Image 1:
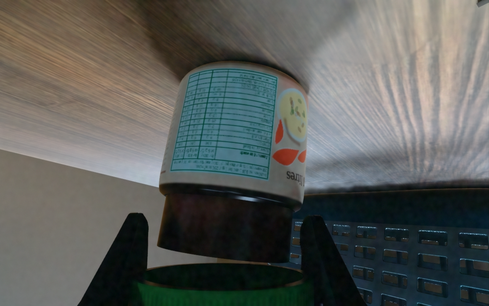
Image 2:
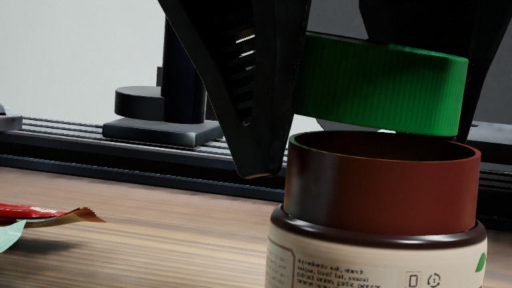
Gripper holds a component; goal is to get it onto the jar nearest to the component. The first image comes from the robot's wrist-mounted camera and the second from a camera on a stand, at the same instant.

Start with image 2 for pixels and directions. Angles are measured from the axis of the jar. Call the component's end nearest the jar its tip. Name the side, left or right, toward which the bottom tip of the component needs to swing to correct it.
right
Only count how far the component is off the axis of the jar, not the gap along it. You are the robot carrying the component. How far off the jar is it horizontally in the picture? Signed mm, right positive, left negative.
-11 mm
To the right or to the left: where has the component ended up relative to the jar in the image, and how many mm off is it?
To the left, 11 mm
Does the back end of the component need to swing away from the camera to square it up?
No
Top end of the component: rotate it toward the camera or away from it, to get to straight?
Toward
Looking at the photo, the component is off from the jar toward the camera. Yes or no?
No
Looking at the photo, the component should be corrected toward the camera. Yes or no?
Yes
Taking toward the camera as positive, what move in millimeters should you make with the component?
15 mm
